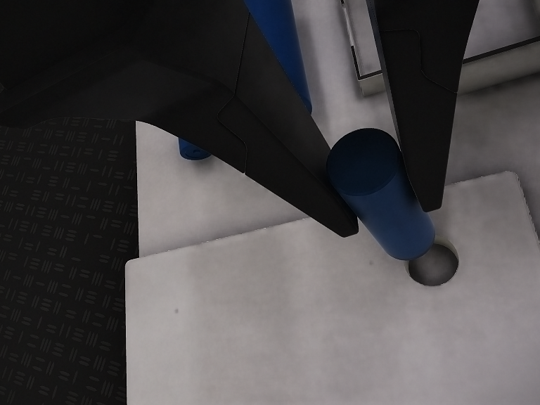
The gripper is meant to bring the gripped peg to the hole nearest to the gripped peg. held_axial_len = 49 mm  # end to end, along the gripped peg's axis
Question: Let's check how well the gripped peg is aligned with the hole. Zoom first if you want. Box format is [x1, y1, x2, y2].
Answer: [320, 130, 540, 350]
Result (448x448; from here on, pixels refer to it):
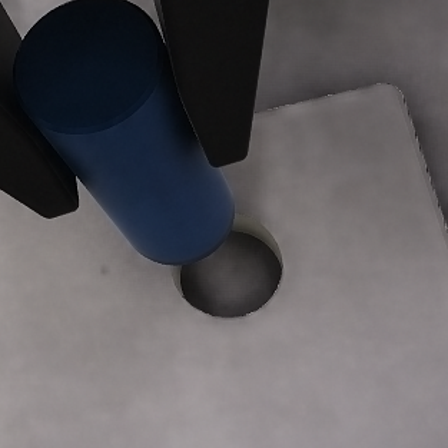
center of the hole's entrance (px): [225, 264]
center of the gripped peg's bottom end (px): [177, 212]
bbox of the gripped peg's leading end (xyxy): [121, 161, 235, 266]
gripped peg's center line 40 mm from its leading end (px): [106, 97]
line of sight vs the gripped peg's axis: 22 degrees
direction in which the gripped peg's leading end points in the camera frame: [0.43, 0.37, 0.82]
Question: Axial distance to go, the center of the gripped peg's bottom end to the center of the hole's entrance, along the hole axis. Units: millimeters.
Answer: Can't tell exactly when looking along the axis: roughly 15 to 32 mm. A look from the side would settle it.
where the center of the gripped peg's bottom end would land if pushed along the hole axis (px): [191, 242]
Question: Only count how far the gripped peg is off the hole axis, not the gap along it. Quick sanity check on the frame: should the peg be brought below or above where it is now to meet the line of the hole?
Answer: Below
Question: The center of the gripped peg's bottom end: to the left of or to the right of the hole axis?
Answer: left
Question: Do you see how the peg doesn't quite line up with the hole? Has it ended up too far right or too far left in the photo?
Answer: It's ended up too far left.
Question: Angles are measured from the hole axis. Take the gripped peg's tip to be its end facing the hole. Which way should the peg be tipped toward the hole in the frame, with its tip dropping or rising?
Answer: rising
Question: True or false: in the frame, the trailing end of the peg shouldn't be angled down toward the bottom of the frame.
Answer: False
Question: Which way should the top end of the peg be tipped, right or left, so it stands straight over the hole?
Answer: It should be tipped right.
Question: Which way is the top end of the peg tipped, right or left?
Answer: It's tipped left.
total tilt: 7 degrees
